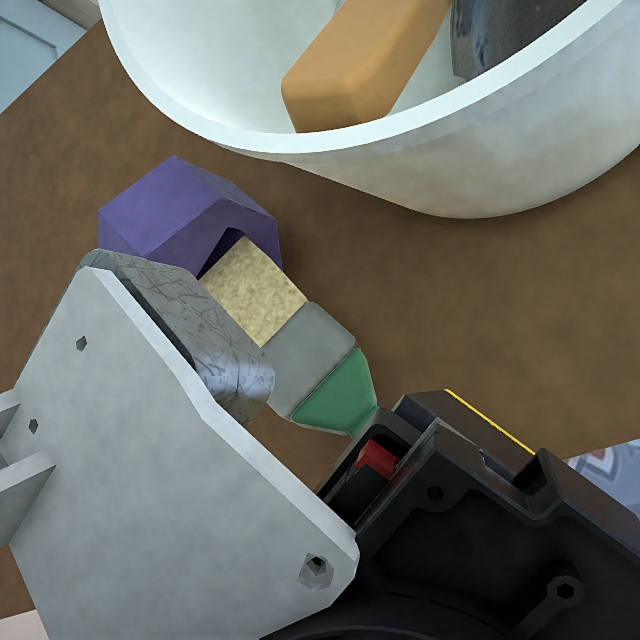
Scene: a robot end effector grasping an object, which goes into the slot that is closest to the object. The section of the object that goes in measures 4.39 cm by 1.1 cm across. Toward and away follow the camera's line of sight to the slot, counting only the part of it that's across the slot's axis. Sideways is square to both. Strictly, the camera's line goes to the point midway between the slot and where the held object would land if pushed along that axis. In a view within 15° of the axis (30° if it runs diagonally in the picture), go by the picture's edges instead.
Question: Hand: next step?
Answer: Turn the object 21° counterclockwise, as seen from its tail end. Then slide it straight in.

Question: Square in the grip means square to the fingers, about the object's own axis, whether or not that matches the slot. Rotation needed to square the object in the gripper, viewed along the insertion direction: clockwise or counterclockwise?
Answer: Counterclockwise

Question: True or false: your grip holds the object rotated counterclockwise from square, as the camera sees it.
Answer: False

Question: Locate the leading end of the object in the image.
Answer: (210, 273)

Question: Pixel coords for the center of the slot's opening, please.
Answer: (210, 273)

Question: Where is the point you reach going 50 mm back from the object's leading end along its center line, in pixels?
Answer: (284, 345)

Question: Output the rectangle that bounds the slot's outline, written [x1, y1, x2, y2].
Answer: [172, 225, 247, 317]

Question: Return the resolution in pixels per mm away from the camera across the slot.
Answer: 1.4

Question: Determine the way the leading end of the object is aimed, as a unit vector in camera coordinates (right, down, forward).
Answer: [-0.67, -0.59, 0.45]

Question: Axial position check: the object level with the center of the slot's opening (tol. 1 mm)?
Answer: yes

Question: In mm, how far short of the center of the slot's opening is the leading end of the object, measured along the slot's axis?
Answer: 0.5 mm

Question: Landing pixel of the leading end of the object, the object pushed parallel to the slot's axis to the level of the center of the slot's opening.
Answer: (209, 272)
